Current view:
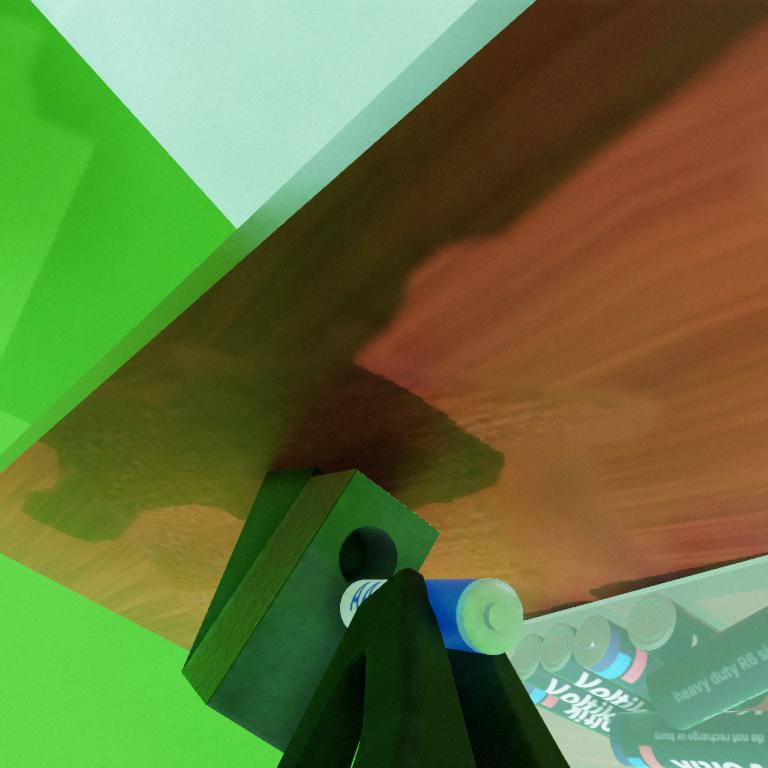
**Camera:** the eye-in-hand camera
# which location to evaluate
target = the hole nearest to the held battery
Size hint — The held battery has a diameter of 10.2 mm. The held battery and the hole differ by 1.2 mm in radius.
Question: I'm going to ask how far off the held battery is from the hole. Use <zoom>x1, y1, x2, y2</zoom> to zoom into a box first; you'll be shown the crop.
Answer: <zoom>250, 480, 520, 750</zoom>
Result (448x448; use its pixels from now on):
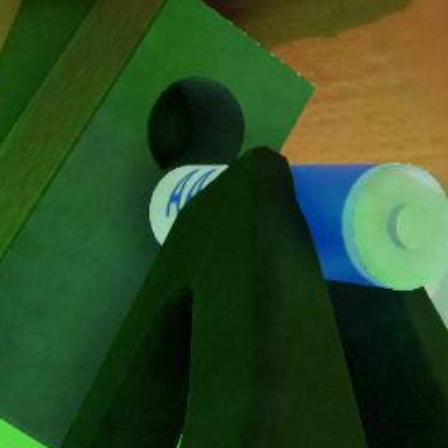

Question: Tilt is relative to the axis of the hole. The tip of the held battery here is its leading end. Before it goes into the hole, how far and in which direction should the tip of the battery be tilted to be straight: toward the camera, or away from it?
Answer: 2° away from the camera

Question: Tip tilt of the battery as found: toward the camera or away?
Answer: As found, the tip is tilted 2° toward the camera.

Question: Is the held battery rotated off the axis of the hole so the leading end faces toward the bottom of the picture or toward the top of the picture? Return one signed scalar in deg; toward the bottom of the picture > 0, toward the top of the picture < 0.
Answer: 5

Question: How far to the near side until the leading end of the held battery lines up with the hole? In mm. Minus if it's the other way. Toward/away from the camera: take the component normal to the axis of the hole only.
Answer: 0
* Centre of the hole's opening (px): (196, 129)
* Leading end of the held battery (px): (188, 211)
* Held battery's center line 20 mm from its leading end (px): (270, 216)
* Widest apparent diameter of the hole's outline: 109 px
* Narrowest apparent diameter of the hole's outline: 97 px
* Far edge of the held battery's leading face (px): (227, 218)
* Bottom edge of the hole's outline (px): (186, 183)
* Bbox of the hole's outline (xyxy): [147, 76, 244, 184]
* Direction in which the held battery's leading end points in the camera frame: [-0.44, 0.24, 0.86]
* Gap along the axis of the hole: 3 mm
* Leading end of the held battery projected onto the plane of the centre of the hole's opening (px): (178, 208)
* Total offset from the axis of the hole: 9 mm
